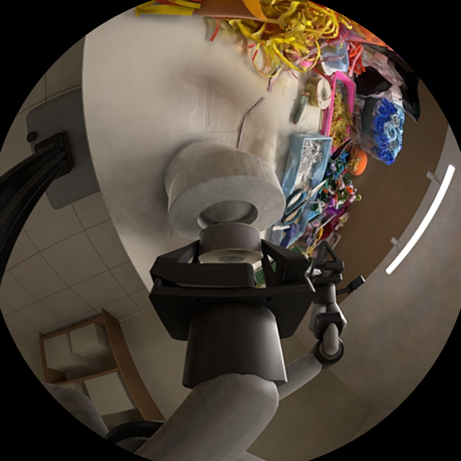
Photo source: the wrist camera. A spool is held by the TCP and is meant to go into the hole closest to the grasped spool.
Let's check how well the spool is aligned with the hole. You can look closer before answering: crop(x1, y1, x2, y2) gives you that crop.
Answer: crop(160, 150, 280, 270)
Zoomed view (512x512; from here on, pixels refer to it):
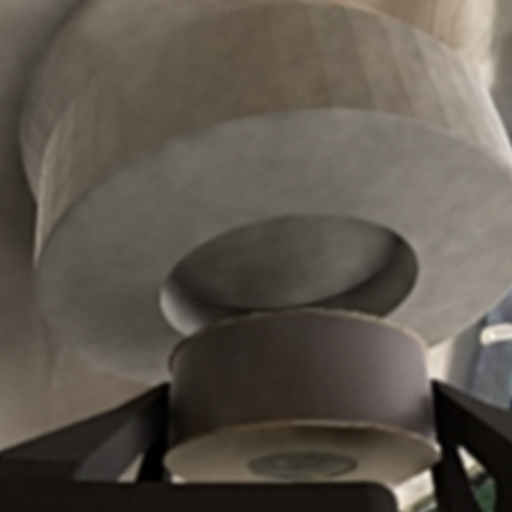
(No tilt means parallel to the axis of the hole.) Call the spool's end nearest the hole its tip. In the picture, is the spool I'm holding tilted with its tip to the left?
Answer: No
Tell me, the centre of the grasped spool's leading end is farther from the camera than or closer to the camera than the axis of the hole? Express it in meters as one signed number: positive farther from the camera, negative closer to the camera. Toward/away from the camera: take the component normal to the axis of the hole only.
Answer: 0.0041
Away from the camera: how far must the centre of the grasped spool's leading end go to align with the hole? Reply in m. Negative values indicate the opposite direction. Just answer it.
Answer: -0.0041
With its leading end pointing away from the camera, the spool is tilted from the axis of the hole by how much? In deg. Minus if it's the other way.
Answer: -2
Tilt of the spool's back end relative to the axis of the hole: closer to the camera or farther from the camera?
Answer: farther
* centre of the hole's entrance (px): (291, 293)
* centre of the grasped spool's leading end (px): (299, 368)
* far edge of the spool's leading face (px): (307, 410)
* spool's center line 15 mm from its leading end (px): (301, 423)
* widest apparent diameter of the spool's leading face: 262 px
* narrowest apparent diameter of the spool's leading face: 101 px
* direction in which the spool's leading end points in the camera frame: [-0.02, -0.91, 0.41]
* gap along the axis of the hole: 0.0207 m
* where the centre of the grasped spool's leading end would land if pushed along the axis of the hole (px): (289, 301)
